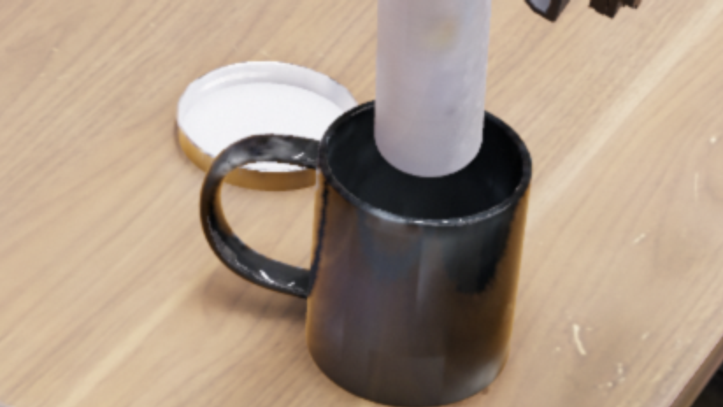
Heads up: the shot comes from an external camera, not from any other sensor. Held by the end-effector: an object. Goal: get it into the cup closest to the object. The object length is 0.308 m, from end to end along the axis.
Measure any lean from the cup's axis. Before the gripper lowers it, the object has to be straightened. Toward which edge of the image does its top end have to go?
Right
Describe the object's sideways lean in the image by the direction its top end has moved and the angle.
Left, 2°
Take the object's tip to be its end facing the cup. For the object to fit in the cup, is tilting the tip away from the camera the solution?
No
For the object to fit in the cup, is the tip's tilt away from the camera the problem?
Yes
